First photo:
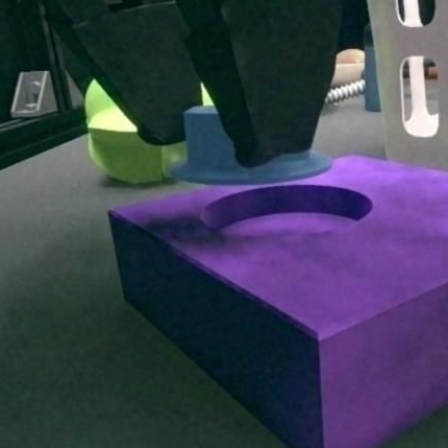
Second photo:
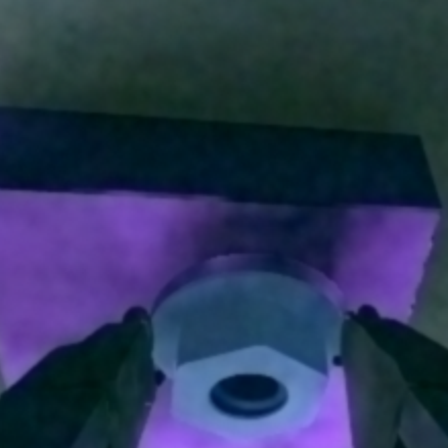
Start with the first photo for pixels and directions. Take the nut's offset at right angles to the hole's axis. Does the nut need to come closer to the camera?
No.
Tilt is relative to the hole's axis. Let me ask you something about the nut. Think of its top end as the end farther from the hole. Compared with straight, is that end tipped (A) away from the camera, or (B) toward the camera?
A
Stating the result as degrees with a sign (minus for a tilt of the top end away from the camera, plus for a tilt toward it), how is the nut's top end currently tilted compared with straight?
-2°
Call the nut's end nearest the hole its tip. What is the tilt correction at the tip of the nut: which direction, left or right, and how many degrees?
Right, 2°
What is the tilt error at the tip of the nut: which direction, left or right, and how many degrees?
Left, 2°
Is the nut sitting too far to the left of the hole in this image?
Yes
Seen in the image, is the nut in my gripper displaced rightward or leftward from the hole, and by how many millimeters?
Leftward, 6.9 mm
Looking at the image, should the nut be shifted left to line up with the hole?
No
